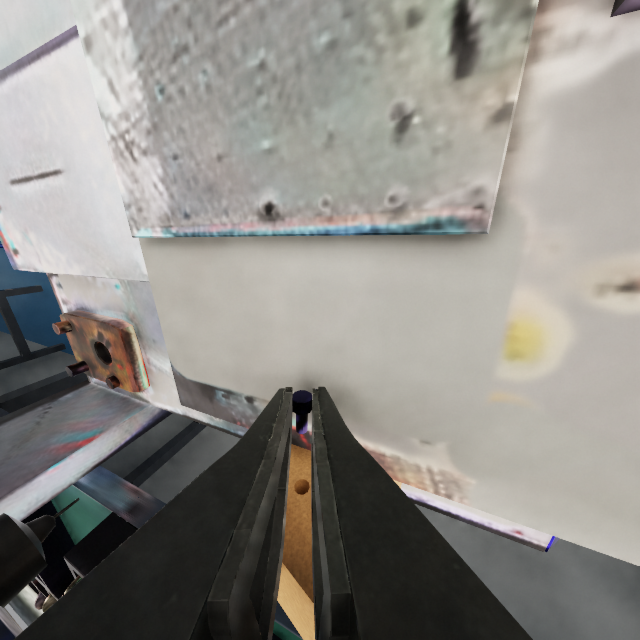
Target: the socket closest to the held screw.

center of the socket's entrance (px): (301, 486)
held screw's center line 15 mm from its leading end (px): (301, 400)
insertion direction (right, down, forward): [-0.02, 0.94, 0.34]
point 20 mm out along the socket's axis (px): (301, 453)
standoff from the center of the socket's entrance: 28.4 mm
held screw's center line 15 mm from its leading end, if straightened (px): (301, 401)
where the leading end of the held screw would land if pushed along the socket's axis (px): (302, 478)
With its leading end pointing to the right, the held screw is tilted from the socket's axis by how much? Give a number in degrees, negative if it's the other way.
0
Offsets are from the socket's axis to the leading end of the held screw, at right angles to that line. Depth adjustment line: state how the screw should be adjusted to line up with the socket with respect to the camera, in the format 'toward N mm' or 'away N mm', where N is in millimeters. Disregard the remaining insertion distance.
toward 3.7 mm
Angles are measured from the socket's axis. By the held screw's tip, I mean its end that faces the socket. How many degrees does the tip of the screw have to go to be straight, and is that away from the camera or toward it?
3°, away from the camera
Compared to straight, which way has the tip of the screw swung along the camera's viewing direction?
Toward the camera
